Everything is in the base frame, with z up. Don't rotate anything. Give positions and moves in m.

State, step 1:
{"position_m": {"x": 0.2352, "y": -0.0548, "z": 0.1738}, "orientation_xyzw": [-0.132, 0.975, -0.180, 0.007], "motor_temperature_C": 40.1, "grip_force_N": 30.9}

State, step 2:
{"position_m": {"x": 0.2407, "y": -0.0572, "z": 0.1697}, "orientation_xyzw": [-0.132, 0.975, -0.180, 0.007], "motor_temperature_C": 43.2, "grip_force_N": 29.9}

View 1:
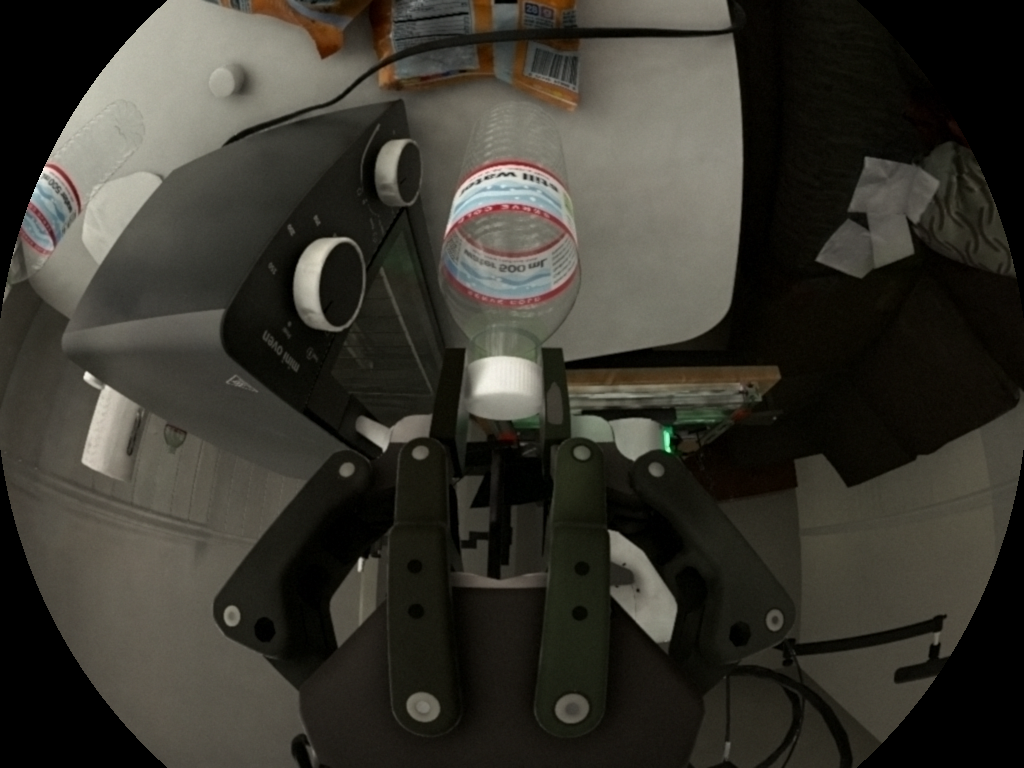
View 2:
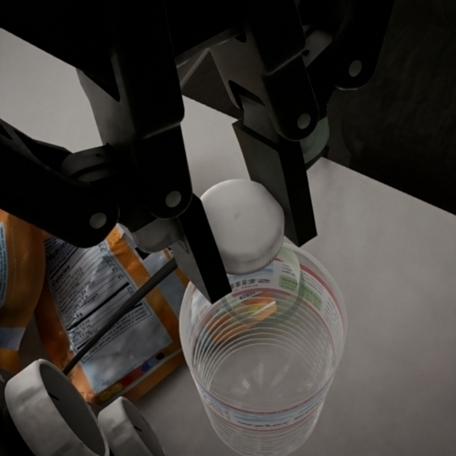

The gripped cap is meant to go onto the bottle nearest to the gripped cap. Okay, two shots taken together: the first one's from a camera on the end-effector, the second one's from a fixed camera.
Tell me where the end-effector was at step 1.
{"x": 0.2352, "y": -0.0548, "z": 0.1738}
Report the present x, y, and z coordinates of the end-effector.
{"x": 0.2407, "y": -0.0572, "z": 0.1697}
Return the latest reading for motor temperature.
43.2 C
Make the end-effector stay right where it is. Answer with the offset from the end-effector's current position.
{"x": 0.0000, "y": 0.0000, "z": 0.0000}
